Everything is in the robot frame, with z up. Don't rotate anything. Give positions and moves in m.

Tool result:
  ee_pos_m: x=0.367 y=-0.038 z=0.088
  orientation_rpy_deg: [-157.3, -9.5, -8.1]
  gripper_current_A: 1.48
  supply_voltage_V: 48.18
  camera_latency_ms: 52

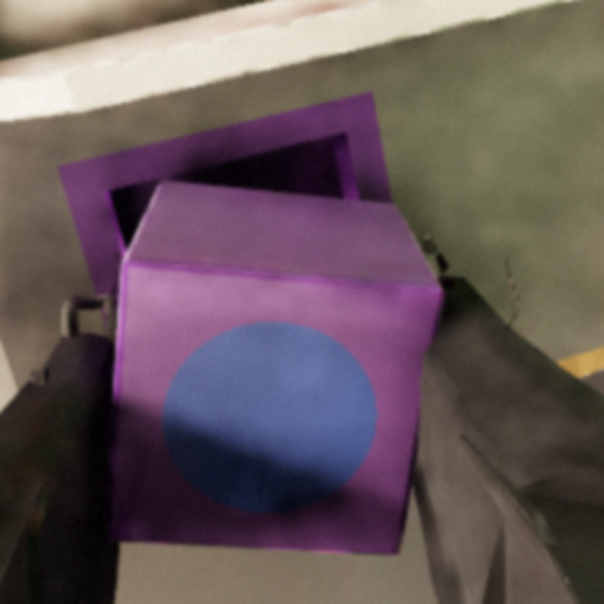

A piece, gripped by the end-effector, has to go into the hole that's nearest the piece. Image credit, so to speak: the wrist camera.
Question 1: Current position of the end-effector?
x=0.367 y=-0.038 z=0.088
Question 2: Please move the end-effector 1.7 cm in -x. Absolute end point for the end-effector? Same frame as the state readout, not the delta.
x=0.350 y=-0.038 z=0.088
